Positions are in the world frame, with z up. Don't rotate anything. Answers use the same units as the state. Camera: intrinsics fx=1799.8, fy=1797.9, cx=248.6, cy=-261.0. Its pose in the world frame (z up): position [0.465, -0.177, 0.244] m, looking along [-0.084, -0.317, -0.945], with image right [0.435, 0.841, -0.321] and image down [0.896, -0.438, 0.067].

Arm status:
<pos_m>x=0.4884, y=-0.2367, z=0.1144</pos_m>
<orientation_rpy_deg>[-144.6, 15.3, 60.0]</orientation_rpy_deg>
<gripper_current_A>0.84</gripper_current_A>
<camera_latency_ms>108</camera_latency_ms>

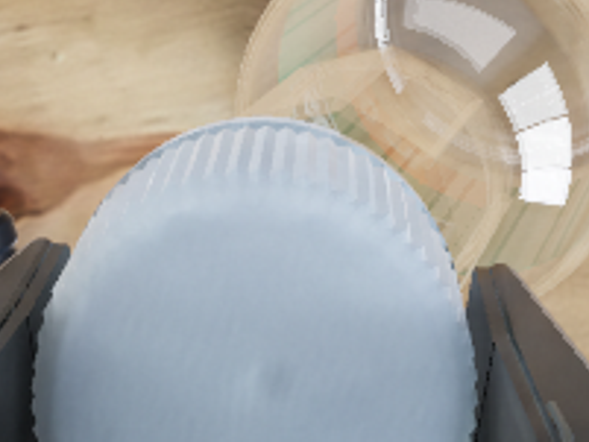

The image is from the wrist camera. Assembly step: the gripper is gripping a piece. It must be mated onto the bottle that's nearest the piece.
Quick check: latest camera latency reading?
108 ms
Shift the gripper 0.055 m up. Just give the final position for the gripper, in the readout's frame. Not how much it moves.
x=0.4884, y=-0.2367, z=0.1694
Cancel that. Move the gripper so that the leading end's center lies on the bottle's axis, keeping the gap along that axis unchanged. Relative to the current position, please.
x=-0.0003, y=0.0003, z=0.0000
